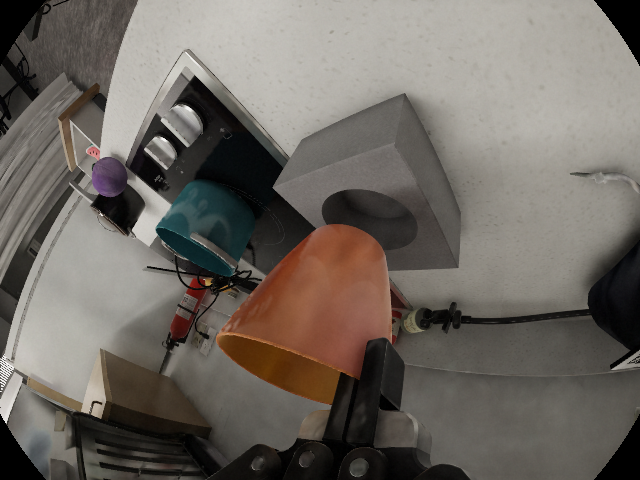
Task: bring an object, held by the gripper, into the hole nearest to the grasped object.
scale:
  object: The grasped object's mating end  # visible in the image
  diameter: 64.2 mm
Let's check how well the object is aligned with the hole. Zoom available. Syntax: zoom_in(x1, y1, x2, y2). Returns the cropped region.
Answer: zoom_in(200, 20, 530, 350)
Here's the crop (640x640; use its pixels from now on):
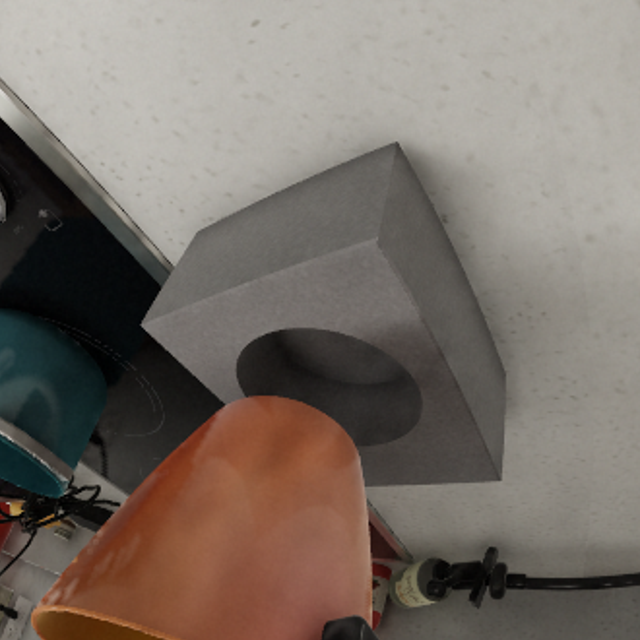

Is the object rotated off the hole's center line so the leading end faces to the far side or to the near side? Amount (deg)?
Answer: 16.7° to the far side

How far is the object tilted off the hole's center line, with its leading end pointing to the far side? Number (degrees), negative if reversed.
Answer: 16.7

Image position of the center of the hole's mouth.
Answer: [327, 395]

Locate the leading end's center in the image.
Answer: [281, 457]

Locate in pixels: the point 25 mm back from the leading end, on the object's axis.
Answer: [258, 519]

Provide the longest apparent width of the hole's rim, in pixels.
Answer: 192

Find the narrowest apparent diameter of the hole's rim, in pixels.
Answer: 109

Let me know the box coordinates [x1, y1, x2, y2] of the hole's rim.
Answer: [236, 328, 422, 446]

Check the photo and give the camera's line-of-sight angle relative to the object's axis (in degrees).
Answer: 47.9

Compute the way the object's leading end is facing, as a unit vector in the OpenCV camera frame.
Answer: [0.32, -0.65, 0.68]

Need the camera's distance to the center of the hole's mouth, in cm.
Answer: 16.6 cm

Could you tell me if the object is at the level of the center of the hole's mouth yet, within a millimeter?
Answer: No

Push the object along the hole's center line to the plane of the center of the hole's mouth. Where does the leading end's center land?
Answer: [304, 387]
